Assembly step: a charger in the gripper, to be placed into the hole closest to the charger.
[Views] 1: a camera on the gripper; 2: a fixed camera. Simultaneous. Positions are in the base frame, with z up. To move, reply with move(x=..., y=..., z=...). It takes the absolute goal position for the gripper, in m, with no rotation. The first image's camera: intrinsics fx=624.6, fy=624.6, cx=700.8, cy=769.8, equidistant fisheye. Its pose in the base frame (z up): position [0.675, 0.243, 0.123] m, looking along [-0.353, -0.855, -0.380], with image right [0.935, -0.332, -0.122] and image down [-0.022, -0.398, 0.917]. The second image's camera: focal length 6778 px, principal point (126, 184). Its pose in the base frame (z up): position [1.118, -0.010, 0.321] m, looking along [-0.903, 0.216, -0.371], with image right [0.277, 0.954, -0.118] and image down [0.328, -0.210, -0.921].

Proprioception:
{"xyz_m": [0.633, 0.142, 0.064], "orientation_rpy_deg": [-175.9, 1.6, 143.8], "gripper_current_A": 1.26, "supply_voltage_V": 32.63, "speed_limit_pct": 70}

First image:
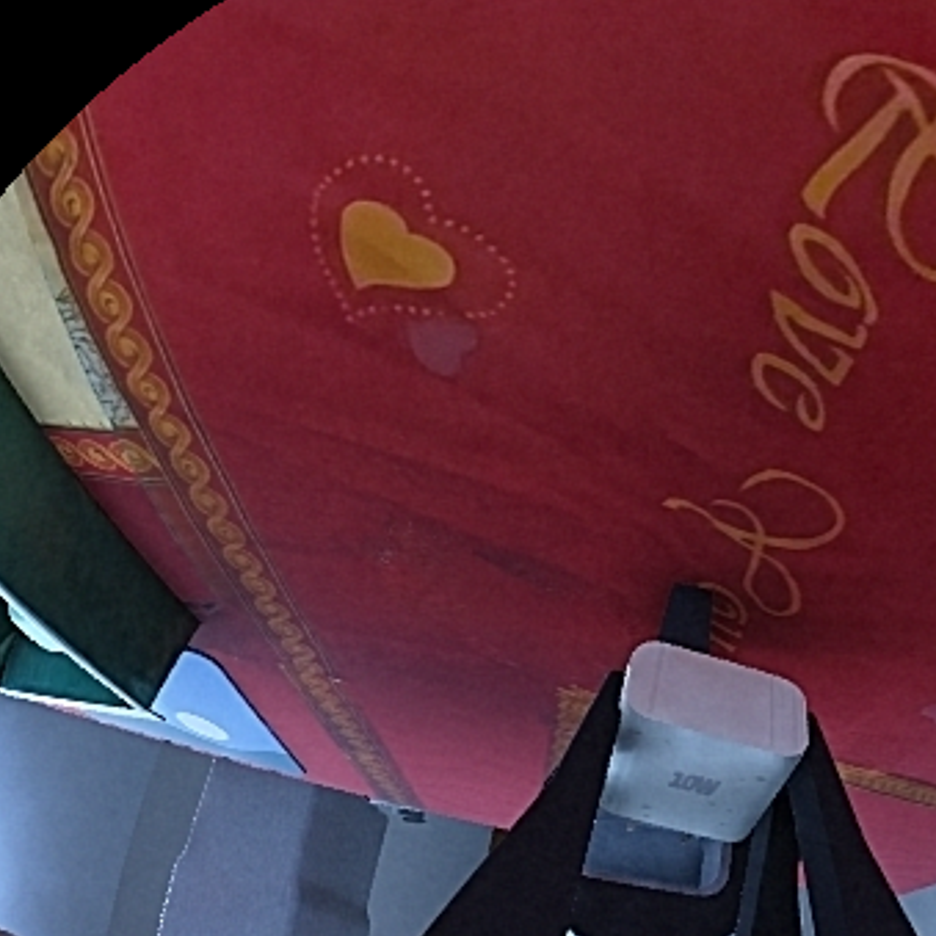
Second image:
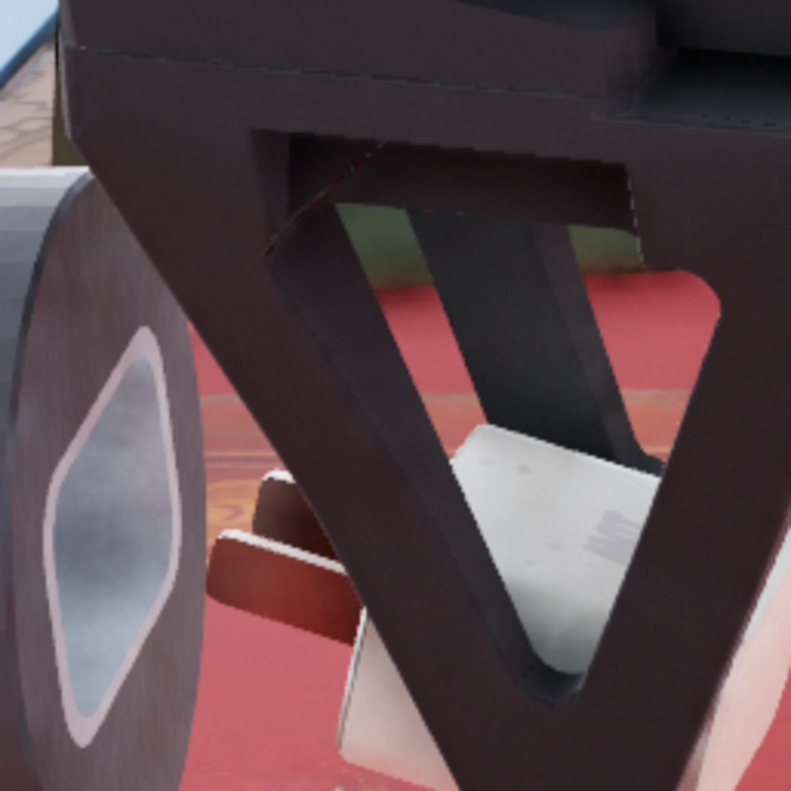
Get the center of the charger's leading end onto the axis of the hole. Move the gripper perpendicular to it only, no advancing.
move(x=0.633, y=0.142, z=0.064)
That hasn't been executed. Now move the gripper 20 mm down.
move(x=0.633, y=0.142, z=0.044)
